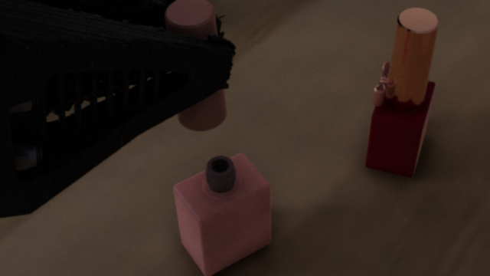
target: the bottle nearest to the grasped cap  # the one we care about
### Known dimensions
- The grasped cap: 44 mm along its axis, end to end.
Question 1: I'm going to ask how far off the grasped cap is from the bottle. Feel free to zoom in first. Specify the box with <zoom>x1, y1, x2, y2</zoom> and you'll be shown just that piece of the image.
<zoom>160, 70, 290, 200</zoom>
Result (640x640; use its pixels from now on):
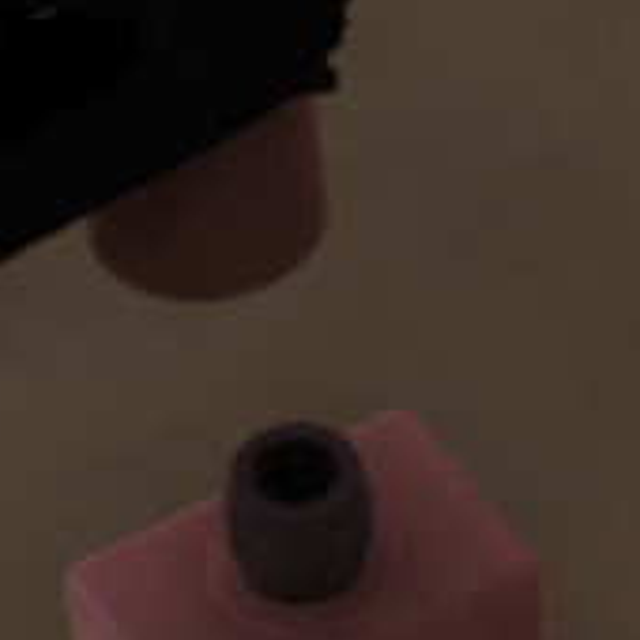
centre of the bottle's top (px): [295, 471]
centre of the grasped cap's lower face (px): [207, 212]
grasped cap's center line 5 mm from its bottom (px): [201, 162]
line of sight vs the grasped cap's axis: 45.2°
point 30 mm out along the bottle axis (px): [273, 186]
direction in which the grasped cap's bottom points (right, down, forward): [0.05, 0.68, 0.73]
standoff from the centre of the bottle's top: 26.5 mm
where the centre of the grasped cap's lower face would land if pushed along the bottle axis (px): [231, 462]
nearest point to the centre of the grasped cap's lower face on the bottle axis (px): [276, 221]
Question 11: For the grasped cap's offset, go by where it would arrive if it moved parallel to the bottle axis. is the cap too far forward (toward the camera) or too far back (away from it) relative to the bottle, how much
too far back, 1.5 mm
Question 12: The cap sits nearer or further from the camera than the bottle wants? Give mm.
Further, 1.5 mm.
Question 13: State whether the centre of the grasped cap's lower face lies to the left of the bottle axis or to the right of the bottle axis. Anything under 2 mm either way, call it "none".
left
